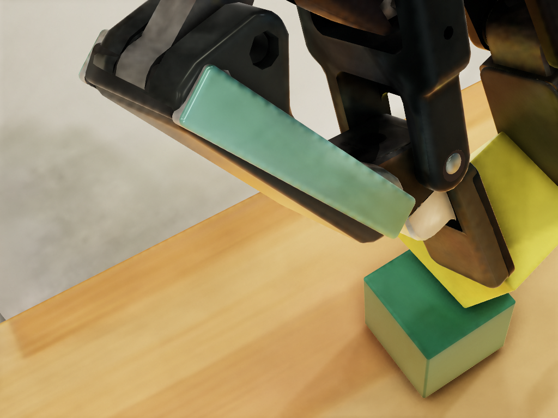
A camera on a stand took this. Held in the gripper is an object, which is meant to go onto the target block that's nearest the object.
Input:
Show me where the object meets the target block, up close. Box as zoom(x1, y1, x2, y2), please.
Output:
zoom(248, 80, 558, 390)
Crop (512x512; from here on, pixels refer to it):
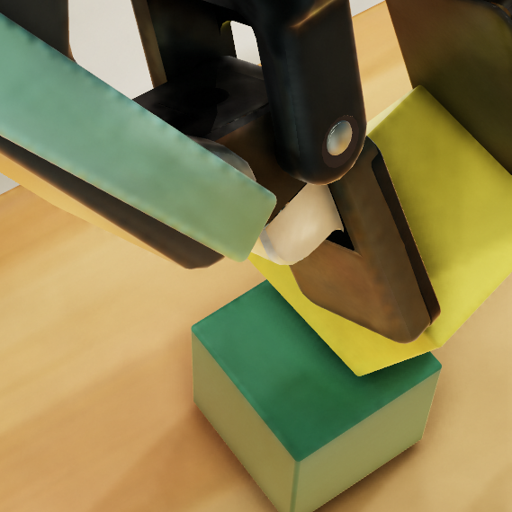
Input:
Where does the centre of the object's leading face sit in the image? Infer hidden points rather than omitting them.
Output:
(353, 254)
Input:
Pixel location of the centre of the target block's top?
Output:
(314, 345)
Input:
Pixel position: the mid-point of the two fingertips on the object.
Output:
(431, 239)
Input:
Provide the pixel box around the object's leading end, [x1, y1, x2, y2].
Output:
[234, 134, 469, 378]
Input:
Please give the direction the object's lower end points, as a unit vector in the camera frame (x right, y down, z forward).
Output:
[-0.21, 0.25, 0.95]
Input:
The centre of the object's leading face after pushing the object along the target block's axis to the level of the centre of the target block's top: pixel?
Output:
(350, 277)
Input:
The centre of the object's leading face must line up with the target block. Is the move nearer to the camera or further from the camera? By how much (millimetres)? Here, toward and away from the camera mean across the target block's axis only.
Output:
13.6 mm nearer
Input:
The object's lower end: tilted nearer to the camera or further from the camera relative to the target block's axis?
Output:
further
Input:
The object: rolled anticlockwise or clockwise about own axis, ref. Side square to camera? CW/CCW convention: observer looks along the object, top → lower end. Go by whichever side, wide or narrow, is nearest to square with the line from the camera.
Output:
anticlockwise
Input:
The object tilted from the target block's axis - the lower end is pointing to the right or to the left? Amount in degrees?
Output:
21° left
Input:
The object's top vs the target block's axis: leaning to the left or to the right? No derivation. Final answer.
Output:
right
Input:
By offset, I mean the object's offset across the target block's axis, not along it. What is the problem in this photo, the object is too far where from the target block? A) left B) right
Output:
B
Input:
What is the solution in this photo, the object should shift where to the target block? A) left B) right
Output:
A
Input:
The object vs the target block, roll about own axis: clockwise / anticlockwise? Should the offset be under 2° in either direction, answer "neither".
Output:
anticlockwise
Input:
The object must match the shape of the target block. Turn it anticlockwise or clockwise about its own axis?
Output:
clockwise
